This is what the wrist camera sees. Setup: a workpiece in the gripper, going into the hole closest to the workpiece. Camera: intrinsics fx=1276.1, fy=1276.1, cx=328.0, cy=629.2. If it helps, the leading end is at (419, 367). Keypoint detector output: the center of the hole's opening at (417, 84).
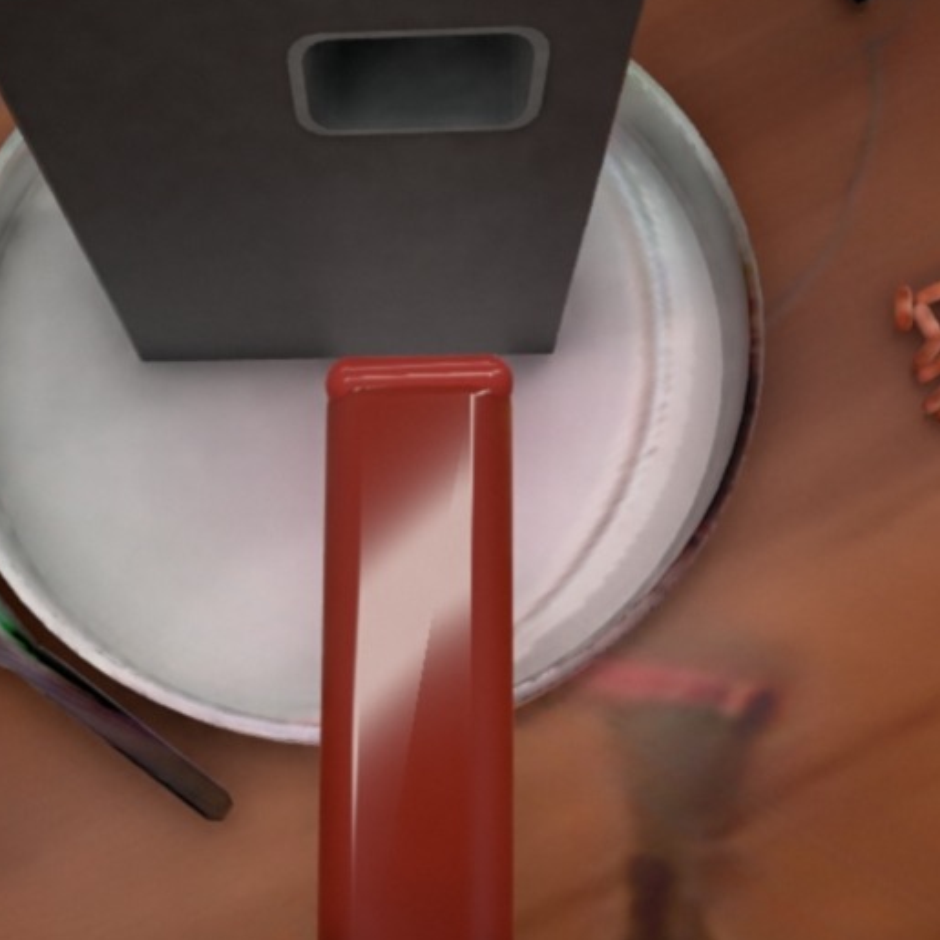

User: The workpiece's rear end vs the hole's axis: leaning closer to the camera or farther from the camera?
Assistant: Farther
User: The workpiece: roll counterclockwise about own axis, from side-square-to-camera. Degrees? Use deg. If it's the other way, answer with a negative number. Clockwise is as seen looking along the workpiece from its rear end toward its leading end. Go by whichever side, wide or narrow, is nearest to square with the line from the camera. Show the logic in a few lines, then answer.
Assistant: Across its leading end, its midline runs from (329, 368) to (509, 365)
Square to the camera, that would run from (329, 367) to (509, 366)
So it's rolled about 1° counterclockwise
Final answer: 1
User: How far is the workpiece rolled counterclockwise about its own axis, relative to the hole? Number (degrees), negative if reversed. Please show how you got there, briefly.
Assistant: Across its leading end, its midline runs from (329, 368) to (509, 365)
Matched to the hole, that would run from (329, 367) to (509, 366)
So it's rolled about 1° counterclockwise
Final answer: 1
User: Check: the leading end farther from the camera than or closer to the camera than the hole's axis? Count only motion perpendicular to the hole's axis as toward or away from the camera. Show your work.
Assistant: Leading end at (419, 367), hole at (417, 84)
Gap along the axis ≈ 28.4 mm
Pushed straight in, it lands at (417, 99)
Its miss has a component of 14.8 px farther from the camera
Scale that way ≈ 6.16 px/mm
Offset = 14.8 / 6.16 = 2.4 mm
Final answer: Farther
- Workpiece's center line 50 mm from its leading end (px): (415, 902)
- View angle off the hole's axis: 56 degrees
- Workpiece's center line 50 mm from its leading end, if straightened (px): (422, 904)
